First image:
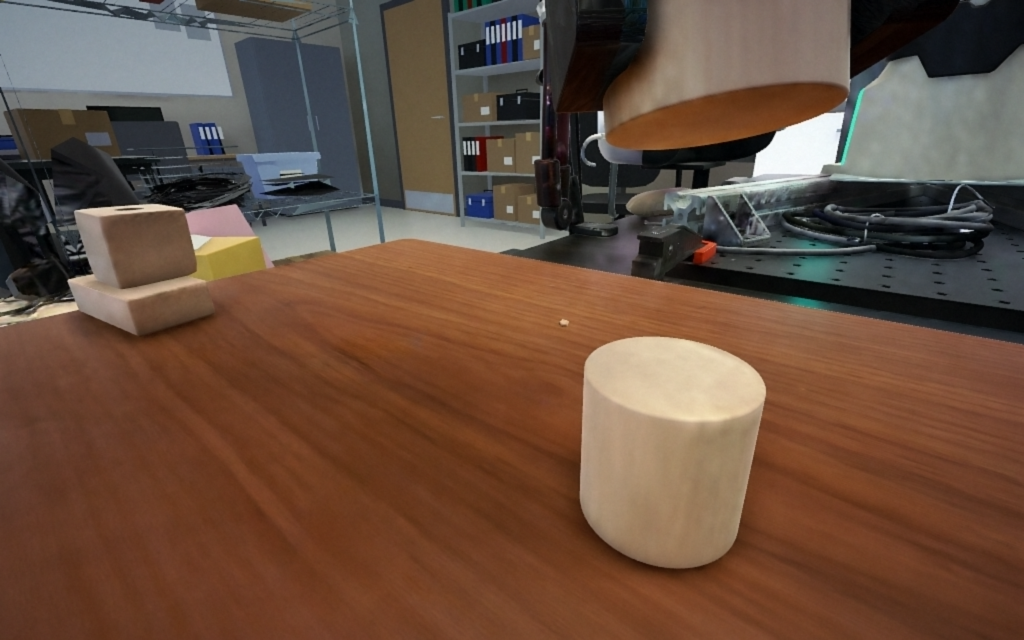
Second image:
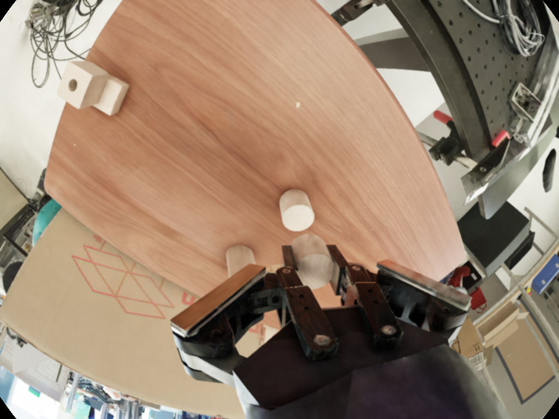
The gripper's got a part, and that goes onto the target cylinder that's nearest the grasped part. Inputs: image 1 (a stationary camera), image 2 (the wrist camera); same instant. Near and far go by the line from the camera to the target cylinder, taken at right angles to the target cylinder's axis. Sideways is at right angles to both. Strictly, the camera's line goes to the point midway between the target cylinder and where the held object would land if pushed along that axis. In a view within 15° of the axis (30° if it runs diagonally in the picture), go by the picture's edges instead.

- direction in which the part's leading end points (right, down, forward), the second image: [-0.05, -0.32, 0.94]
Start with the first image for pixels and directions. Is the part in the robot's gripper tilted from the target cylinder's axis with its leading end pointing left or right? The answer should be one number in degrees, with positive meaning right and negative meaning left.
8
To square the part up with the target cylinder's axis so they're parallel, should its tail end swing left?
no
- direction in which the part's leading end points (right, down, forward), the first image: [0.09, 0.99, 0.14]
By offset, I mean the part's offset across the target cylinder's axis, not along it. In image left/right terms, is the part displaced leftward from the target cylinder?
No
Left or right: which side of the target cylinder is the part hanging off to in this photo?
right
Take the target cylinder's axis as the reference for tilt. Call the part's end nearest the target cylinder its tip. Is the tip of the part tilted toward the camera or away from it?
toward
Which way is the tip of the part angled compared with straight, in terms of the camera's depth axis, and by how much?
Toward the camera, 11°
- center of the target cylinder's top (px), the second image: (298, 218)
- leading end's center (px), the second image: (307, 250)
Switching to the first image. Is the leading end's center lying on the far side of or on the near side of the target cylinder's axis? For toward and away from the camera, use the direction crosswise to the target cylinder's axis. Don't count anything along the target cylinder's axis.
near side
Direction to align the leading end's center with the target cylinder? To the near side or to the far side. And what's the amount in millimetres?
2.2 mm to the far side
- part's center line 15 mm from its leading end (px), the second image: (310, 260)
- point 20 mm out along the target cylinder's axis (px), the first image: (683, 254)
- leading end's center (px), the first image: (715, 124)
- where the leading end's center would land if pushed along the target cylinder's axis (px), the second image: (299, 221)
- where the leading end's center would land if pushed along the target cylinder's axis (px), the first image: (682, 378)
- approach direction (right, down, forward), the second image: [-0.09, -0.54, 0.84]
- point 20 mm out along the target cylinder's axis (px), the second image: (302, 232)
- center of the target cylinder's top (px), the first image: (670, 370)
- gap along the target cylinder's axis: 38.2 mm
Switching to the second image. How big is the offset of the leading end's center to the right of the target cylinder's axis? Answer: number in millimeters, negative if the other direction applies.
0.1
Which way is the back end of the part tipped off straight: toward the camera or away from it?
The back end is tipped toward the camera.
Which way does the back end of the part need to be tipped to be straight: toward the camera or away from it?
The back end needs to be tipped away from the camera.
